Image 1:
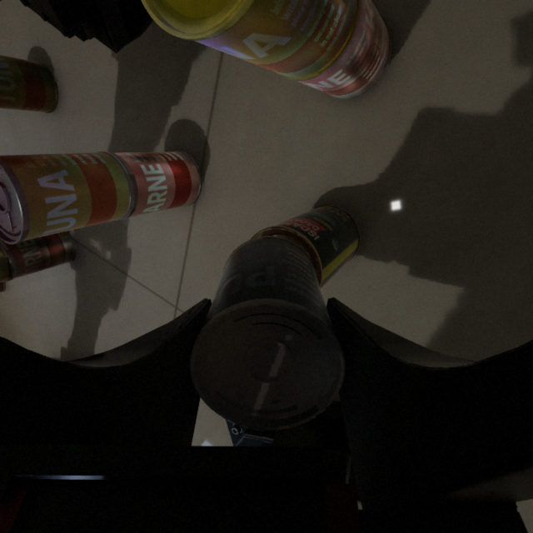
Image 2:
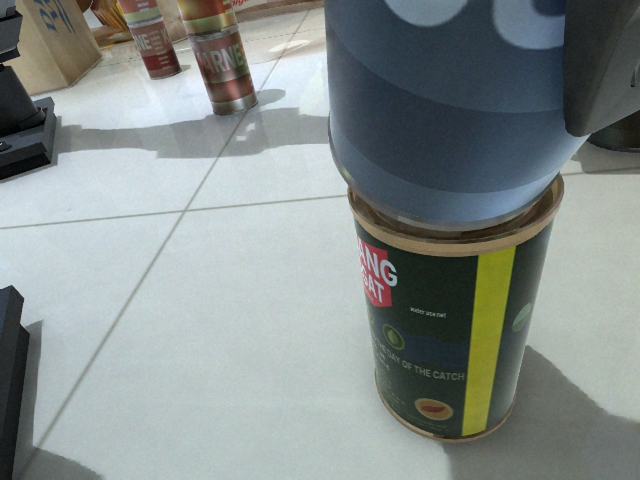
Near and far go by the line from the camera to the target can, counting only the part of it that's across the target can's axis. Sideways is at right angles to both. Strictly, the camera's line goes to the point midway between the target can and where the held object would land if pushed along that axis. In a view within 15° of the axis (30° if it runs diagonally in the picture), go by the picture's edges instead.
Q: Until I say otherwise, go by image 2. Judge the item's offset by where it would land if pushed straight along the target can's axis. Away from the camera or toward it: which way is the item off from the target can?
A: toward
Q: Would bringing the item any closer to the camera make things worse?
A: Yes
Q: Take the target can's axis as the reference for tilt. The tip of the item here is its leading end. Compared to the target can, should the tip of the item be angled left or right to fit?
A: Right.
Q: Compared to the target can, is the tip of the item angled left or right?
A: Left.
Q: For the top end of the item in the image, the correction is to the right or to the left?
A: left
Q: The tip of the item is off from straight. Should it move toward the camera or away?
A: toward
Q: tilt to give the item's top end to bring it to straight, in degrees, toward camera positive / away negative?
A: -26°
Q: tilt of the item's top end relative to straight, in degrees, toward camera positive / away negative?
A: +26°
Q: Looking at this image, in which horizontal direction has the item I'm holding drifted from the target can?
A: To the left.
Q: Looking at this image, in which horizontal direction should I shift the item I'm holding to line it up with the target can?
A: To the right.
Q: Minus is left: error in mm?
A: -2 mm
